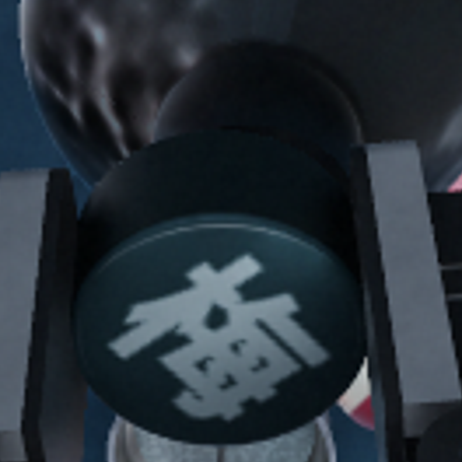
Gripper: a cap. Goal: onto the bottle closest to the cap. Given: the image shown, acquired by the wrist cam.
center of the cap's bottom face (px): (218, 245)
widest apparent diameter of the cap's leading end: 284 px
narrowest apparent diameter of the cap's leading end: 224 px
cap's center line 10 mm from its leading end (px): (219, 307)
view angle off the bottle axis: 31°
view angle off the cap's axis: 38°
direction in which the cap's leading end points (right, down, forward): [0.01, -0.50, 0.86]
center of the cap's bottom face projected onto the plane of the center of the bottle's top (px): (220, 225)

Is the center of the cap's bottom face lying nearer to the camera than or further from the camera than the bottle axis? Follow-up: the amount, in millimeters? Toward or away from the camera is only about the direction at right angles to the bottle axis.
0.6 mm further

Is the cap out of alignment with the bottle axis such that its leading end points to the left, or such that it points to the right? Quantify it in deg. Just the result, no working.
5° left

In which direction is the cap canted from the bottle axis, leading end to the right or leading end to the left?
left

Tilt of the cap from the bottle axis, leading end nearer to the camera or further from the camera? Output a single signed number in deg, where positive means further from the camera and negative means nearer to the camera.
-6
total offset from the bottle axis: 3.2 mm
